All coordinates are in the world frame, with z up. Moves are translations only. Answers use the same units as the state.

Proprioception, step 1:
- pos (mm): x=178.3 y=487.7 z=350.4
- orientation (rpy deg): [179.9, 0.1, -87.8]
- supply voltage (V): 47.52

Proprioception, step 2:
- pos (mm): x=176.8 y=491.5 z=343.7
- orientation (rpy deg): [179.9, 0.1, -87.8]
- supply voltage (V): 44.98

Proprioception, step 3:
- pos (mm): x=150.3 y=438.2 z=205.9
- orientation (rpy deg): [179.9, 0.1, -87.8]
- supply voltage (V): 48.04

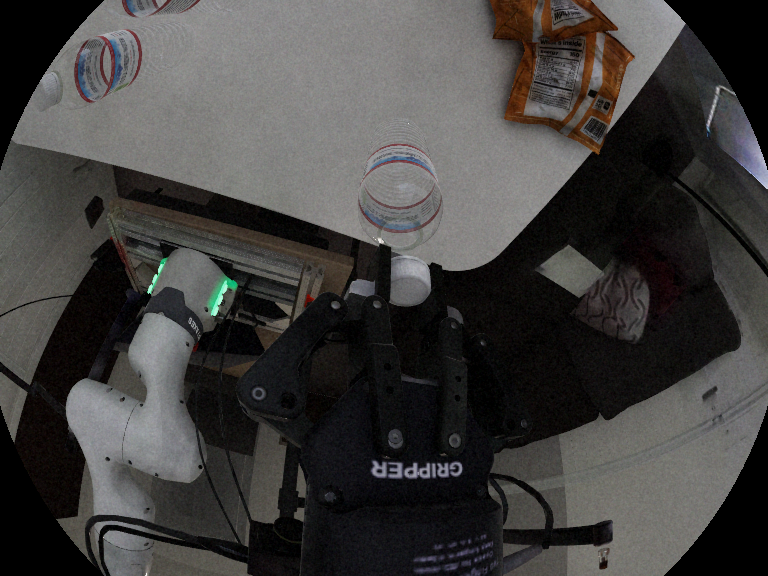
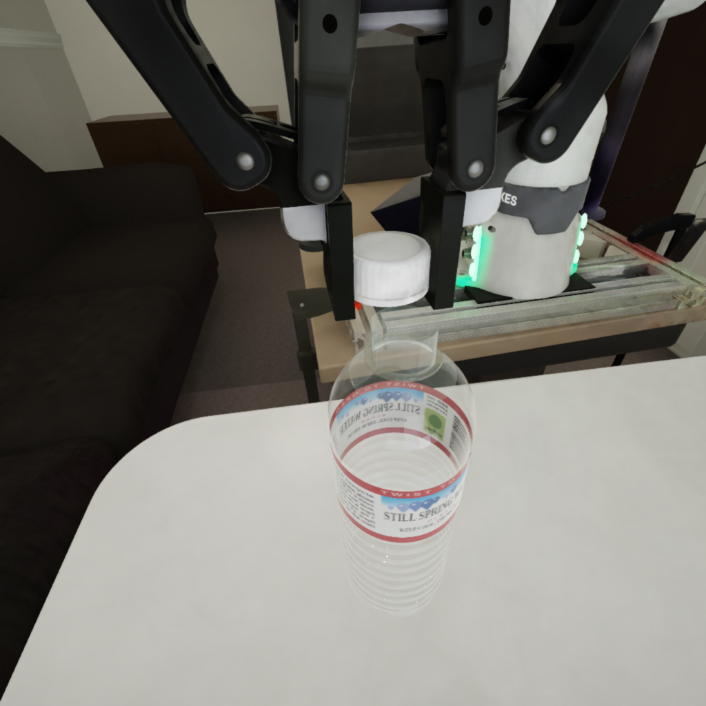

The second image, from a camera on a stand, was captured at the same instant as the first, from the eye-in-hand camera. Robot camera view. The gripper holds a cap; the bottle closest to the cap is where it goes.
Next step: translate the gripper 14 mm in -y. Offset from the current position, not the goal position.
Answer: x=0.0 y=-14.0 z=0.0
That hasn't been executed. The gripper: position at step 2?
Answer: x=176.8 y=491.5 z=343.7
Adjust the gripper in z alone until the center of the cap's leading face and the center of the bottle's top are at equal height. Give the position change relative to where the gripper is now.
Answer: x=0.0 y=0.0 z=-26.4
